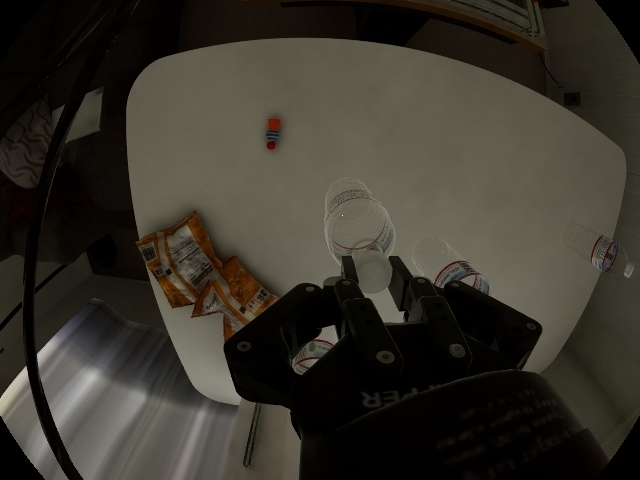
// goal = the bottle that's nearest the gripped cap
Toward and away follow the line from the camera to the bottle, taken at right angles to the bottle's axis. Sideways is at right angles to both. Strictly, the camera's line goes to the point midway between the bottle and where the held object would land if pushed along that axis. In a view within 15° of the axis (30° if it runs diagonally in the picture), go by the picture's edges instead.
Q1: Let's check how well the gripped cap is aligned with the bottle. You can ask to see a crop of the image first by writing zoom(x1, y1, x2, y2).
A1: zoom(320, 220, 420, 320)
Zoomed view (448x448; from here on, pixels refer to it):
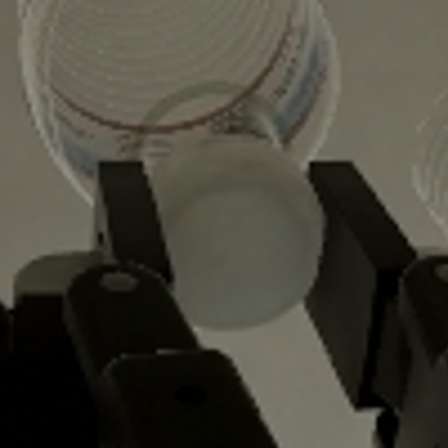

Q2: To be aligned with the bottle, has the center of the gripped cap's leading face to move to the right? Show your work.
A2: Leading end at (223, 220), bottle at (222, 189)
Gap along the axis ≈ 7.7 mm
Pushed straight on, it lands at (214, 196)
Its miss has a component of 9.6 px to the left
Scale that way ≈ 6.35 px/mm
Offset = 9.6 / 6.35 = 1.5 mm
Final answer: Yes

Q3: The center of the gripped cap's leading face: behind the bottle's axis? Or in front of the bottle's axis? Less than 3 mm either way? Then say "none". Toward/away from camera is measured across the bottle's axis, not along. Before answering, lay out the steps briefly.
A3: Leading end at (223, 220), bottle at (222, 189)
Gap along the axis ≈ 7.7 mm
Pushed straight on, it lands at (214, 196)
Its miss has a component of 3.8 px away from the viewer
Scale that way ≈ 5.53 px/mm
Offset = 3.8 / 5.53 = 0.7 mm
Final answer: none

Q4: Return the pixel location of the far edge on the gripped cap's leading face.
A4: (250, 294)

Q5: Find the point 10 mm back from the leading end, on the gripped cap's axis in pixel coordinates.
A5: (235, 250)

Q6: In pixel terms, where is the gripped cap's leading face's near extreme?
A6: (192, 139)

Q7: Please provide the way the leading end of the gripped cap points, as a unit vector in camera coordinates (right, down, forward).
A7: [0.01, -0.33, 0.94]

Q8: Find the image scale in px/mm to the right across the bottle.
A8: 6.4

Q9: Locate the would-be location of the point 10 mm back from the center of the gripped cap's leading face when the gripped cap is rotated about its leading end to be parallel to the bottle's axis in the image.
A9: (235, 253)

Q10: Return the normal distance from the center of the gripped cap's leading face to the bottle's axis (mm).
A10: 1.7 mm

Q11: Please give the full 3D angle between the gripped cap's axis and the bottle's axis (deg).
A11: 3°
